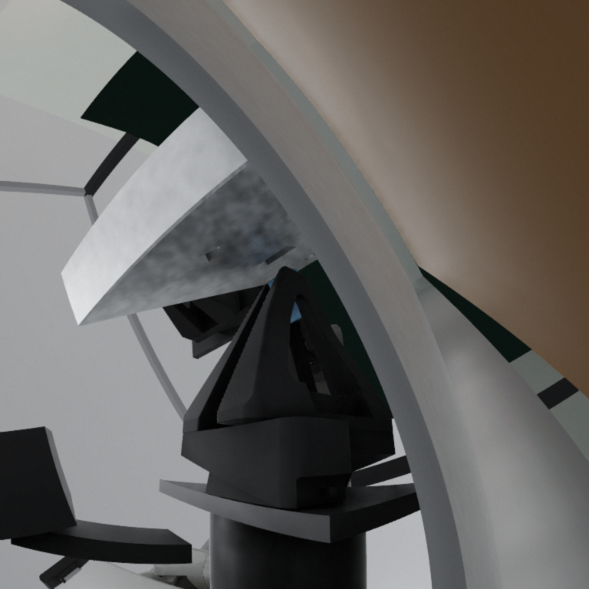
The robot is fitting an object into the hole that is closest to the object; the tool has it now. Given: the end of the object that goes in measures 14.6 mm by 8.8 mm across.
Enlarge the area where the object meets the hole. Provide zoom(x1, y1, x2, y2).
zoom(210, 210, 310, 310)
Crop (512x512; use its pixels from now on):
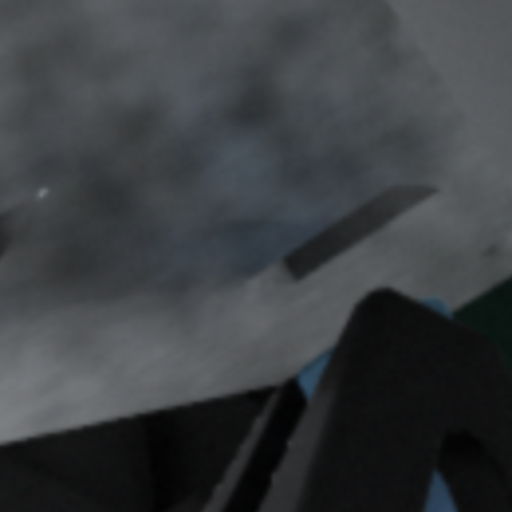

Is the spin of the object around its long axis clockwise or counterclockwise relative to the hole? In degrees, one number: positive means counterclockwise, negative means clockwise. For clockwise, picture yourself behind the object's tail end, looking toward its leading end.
8

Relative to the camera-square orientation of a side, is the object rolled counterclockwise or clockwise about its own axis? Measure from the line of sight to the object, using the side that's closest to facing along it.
counterclockwise

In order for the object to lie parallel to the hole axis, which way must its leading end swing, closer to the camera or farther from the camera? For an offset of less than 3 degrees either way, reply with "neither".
neither

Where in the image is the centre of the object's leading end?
(362, 330)

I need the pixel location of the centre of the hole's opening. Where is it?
(342, 236)

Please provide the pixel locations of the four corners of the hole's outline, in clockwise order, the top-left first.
(238, 287), (394, 184), (442, 188), (295, 282)

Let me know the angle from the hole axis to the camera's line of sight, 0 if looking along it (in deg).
78 degrees

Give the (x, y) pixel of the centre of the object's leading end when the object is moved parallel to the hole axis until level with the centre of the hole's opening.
(319, 250)
